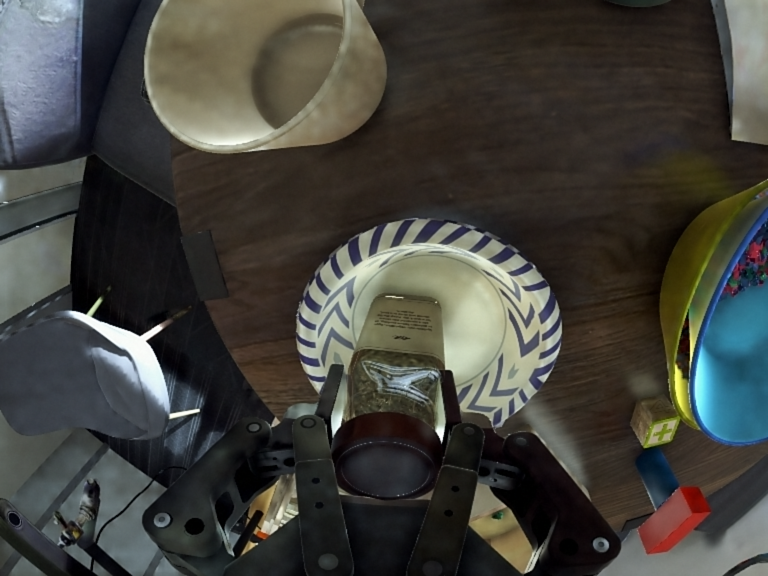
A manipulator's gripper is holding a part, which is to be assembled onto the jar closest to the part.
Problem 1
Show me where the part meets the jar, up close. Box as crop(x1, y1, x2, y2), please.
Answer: crop(320, 340, 500, 520)
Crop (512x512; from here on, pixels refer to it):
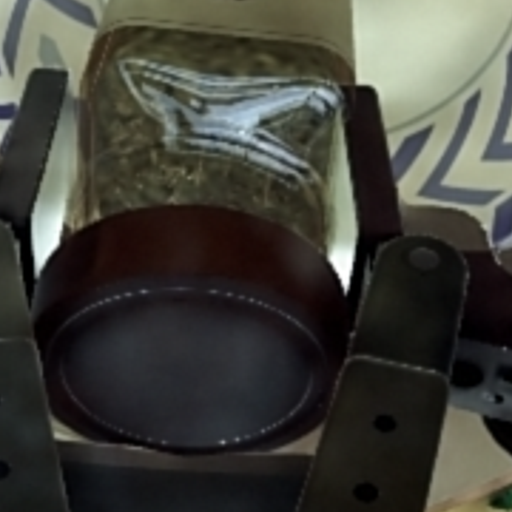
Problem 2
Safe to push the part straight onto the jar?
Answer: No. Swing the part's tail end 4° to the left and 2° toward the viewer, pivoting on its leading end. Then guide it straight on.
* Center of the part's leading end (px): (190, 310)
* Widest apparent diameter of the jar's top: 261 px
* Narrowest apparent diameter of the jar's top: 177 px
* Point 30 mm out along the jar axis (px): (165, 450)
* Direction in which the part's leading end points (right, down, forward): [0.05, -0.43, 0.90]
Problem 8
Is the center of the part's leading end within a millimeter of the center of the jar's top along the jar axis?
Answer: No
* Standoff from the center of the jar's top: 0.62 cm
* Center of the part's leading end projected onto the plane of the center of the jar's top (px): (195, 279)
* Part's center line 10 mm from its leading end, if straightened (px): (181, 365)
